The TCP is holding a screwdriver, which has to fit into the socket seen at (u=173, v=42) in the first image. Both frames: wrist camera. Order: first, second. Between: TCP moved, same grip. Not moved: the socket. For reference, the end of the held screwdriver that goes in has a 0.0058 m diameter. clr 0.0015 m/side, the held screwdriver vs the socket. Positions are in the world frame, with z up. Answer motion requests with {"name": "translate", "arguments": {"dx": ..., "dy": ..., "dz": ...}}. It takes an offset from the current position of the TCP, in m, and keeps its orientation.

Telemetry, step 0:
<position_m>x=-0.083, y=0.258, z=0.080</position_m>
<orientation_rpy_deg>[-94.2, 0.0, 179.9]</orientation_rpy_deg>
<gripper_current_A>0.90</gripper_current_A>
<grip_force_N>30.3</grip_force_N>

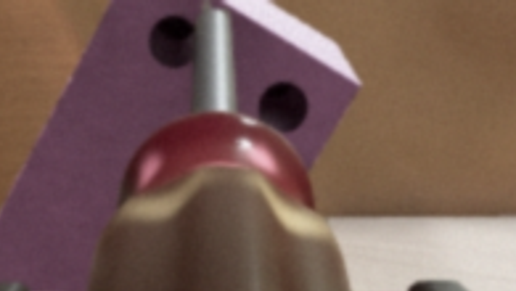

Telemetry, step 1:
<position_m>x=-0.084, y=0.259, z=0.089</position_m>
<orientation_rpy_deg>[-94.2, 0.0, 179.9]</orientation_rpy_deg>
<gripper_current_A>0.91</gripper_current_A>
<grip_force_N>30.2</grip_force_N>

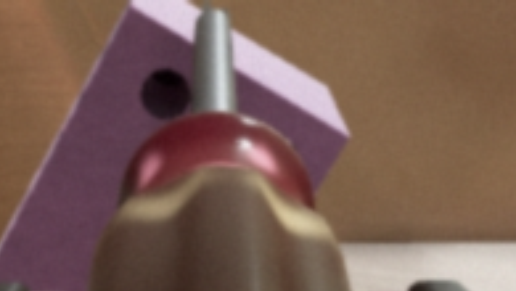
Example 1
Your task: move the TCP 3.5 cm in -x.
{"name": "translate", "arguments": {"dx": -0.035, "dy": 0.000, "dz": 0.000}}
